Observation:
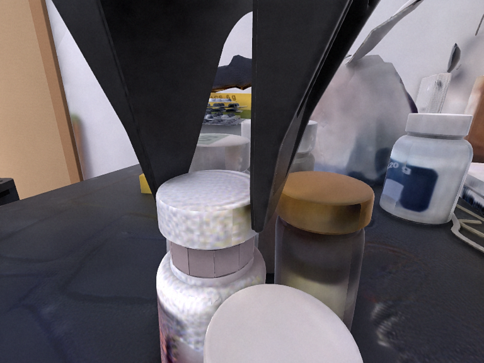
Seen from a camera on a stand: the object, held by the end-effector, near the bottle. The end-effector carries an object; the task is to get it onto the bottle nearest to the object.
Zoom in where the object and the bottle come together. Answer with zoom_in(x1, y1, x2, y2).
zoom_in(130, 130, 280, 280)
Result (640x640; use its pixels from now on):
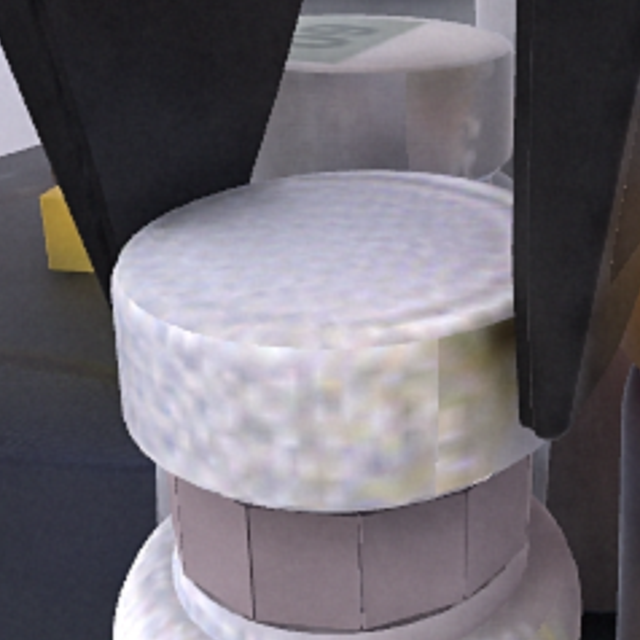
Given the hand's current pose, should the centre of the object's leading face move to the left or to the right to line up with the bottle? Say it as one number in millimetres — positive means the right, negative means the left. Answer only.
0
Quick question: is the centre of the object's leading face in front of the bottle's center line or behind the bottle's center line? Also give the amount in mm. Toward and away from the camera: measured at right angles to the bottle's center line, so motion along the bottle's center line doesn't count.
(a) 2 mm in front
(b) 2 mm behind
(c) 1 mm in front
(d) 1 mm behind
a
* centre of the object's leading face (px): [354, 389]
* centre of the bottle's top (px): [352, 406]
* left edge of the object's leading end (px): [125, 402]
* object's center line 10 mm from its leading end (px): [350, 278]
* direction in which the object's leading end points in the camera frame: [-0.01, 0.94, 0.34]
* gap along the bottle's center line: 3 mm
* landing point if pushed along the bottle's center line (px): [355, 417]
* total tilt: 1 degree
